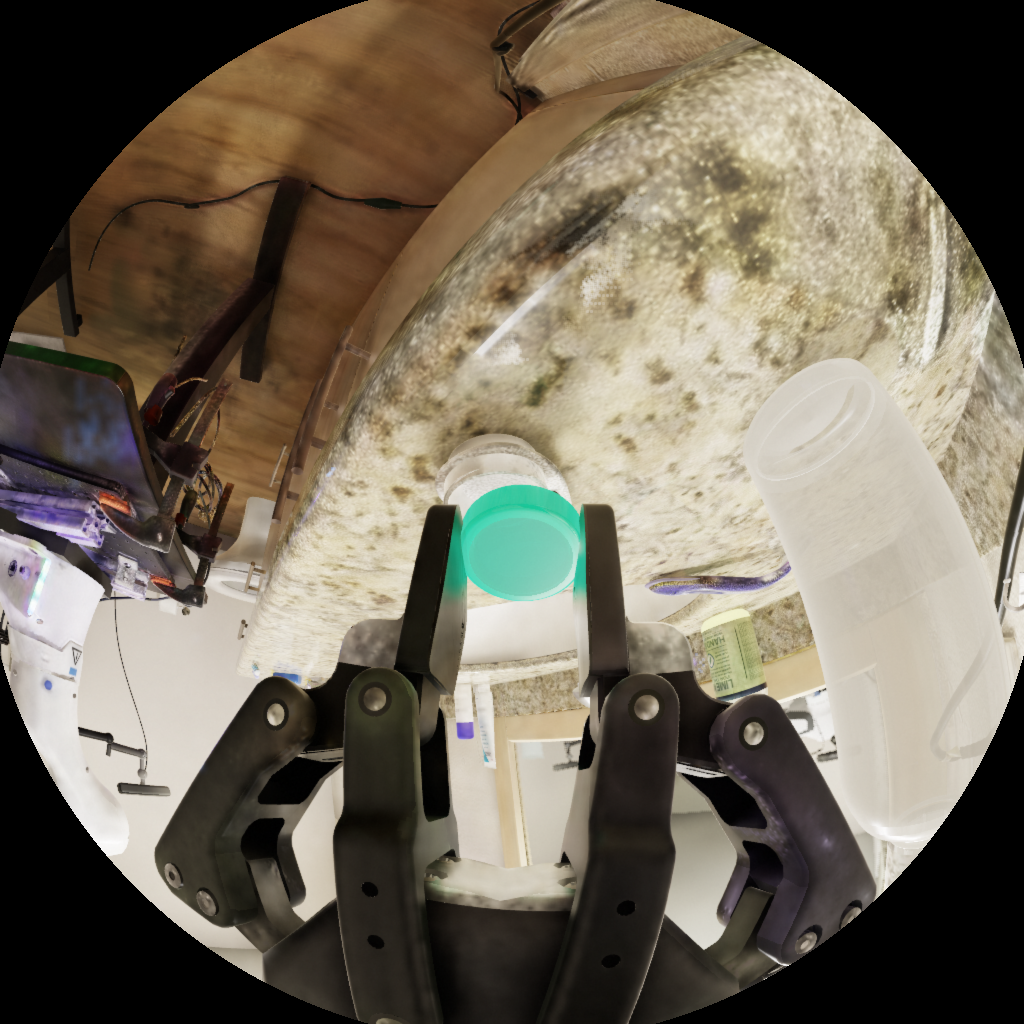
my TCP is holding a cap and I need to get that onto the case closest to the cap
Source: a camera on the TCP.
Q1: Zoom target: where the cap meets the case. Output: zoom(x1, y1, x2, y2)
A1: zoom(350, 390, 610, 650)
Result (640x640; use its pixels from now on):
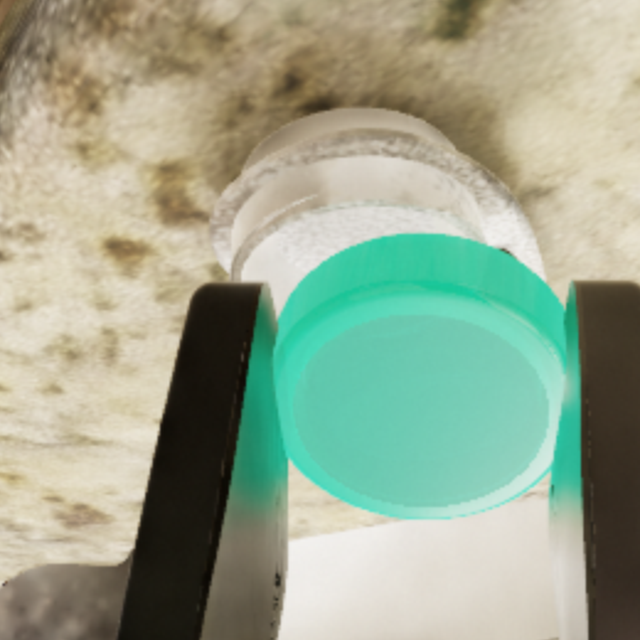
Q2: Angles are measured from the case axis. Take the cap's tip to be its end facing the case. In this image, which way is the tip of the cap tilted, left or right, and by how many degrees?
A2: Right, 8 degrees
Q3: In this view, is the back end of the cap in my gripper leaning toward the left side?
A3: Yes
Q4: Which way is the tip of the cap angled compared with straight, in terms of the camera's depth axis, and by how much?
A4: Away from the camera, 26°
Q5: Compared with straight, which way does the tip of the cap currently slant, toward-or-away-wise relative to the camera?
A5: Away from the camera
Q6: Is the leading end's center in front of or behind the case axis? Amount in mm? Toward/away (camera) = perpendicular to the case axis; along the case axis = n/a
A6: Behind, 1 mm
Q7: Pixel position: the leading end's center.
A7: [424, 363]
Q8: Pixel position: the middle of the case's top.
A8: [360, 279]
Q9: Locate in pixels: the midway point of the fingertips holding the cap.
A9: [422, 346]
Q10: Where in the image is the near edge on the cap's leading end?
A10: [422, 230]
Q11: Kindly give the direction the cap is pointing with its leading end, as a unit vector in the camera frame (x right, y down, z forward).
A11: [0.06, -0.56, 0.83]
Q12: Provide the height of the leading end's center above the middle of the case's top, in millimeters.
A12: 10 mm
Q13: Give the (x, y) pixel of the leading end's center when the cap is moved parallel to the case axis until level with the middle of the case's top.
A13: [413, 279]
